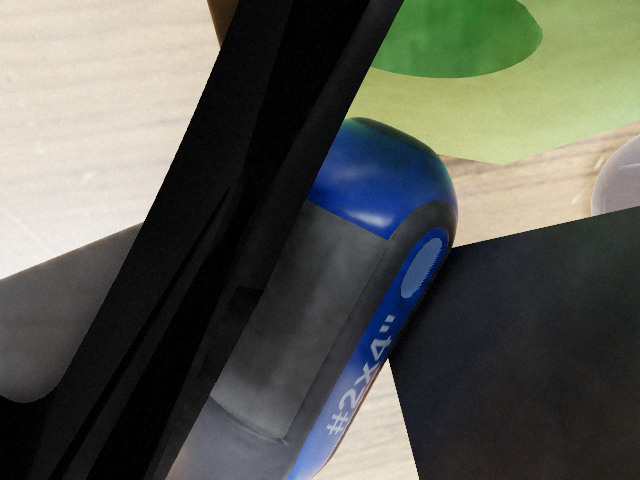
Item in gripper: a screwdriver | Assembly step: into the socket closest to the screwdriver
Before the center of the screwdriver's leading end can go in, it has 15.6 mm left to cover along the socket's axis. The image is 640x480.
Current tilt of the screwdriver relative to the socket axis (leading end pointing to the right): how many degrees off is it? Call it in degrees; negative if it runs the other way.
19.3

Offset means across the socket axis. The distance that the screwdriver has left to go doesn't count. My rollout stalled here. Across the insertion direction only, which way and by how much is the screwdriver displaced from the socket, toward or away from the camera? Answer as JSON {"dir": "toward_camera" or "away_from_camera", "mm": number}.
{"dir": "away_from_camera", "mm": 1.9}

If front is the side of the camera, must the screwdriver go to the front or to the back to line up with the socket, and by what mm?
To the front, 1.9 mm.

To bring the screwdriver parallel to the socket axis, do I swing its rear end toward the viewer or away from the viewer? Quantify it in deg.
Toward, 7.6°

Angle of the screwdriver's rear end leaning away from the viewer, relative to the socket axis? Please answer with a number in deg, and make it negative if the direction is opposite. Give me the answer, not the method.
7.6

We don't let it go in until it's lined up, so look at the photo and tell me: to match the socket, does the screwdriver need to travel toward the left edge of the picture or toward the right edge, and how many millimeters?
Toward the right edge, 1.7 mm

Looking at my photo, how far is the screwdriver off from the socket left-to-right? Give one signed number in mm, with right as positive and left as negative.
-1.7 mm
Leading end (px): [401, 132]
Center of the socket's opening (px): [426, 39]
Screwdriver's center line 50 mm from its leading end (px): [276, 370]
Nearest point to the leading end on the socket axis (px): [412, 130]
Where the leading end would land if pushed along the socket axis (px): [415, 43]
